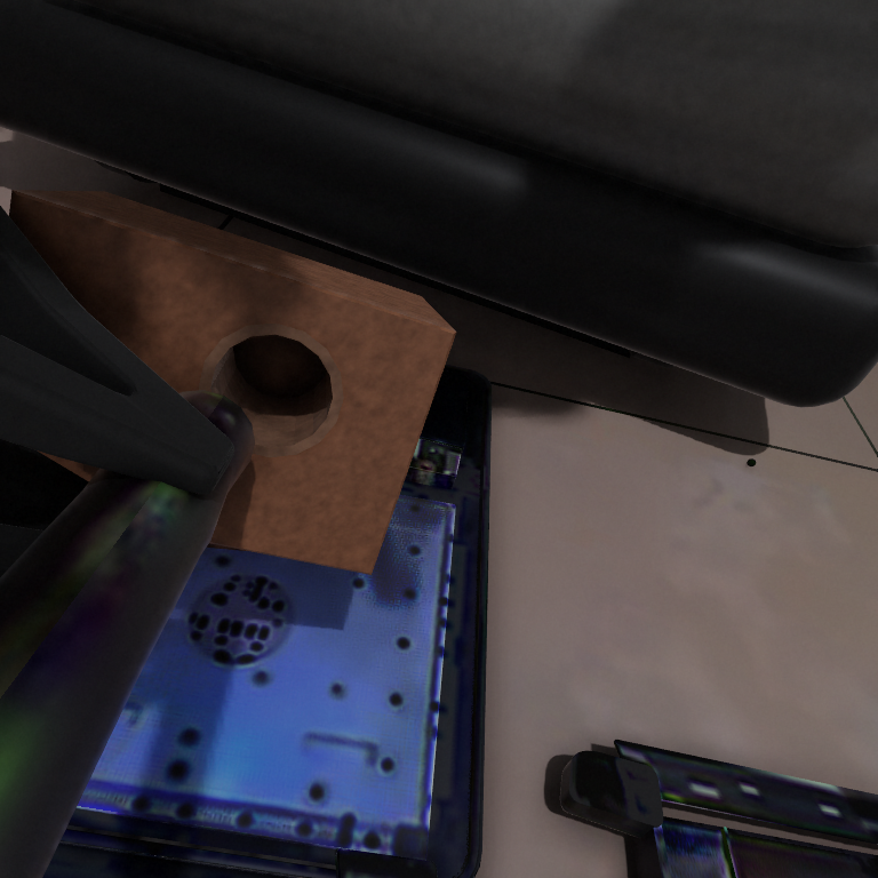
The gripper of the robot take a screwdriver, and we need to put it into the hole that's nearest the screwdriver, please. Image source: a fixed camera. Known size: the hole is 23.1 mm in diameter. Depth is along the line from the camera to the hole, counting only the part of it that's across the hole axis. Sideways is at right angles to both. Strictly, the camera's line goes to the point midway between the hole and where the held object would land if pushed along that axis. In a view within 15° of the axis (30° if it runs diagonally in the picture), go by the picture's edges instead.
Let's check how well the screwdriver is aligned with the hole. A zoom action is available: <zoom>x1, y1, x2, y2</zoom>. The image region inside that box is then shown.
<zoom>10, 240, 420, 650</zoom>
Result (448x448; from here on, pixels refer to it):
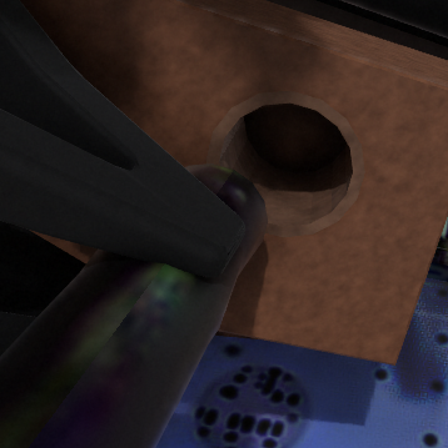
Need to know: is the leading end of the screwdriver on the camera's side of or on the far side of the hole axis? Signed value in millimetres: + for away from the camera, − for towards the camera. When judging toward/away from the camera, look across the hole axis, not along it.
10.1
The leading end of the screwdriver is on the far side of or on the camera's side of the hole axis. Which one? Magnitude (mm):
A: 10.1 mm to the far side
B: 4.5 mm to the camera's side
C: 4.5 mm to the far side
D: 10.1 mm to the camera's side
A
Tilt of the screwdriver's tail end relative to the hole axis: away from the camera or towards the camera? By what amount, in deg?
Towards, 2°
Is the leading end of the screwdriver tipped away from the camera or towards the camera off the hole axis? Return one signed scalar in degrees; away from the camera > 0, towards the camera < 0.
2
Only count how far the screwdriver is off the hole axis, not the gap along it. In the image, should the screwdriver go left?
No
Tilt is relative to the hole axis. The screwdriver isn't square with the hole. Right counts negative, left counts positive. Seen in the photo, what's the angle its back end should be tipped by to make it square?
-3°
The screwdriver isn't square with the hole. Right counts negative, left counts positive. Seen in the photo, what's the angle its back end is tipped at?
3°
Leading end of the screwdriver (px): (212, 214)
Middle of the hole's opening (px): (287, 166)
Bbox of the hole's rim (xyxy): [219, 103, 353, 226]
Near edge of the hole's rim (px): (310, 107)
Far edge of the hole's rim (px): (265, 223)
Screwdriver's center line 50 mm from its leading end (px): (104, 367)
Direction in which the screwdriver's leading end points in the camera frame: [-0.14, -0.31, 0.94]
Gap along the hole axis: 8.2 mm
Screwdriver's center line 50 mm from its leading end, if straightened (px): (128, 387)
